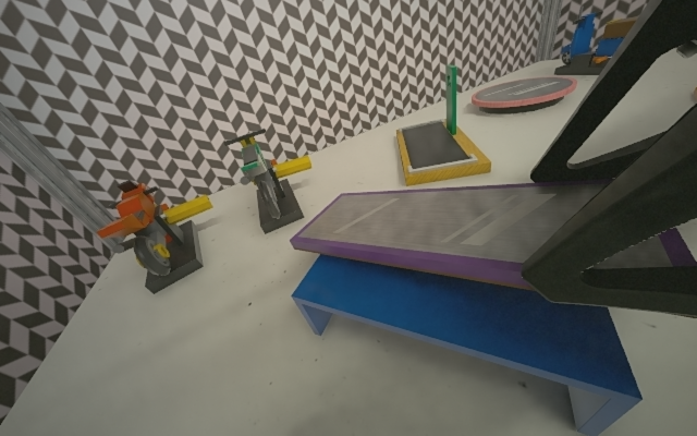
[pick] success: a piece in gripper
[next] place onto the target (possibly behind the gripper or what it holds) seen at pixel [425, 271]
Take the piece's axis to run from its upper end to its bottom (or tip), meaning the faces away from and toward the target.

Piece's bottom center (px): (426, 228)
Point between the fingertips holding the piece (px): (537, 221)
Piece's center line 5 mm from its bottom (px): (424, 221)
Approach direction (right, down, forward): [0.25, 0.79, 0.56]
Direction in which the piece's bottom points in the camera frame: [0.34, 0.83, 0.45]
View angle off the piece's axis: 55 degrees
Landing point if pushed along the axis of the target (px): (427, 246)
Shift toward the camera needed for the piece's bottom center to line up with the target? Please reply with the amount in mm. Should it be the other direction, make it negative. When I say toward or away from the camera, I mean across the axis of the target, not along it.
+20.6
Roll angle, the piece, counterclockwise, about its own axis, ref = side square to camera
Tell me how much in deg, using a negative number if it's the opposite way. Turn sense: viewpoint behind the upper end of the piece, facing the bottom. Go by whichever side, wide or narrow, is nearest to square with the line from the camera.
-26
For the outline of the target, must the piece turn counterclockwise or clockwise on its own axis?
Counterclockwise
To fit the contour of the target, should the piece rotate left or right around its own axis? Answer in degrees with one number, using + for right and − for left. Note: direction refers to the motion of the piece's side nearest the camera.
+7
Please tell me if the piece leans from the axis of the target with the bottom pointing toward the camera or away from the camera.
Toward
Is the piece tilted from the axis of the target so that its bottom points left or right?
Right
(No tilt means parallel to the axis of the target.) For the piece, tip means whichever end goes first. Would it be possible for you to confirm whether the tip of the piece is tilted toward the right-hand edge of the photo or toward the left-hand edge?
It is tilted toward the right-hand edge.
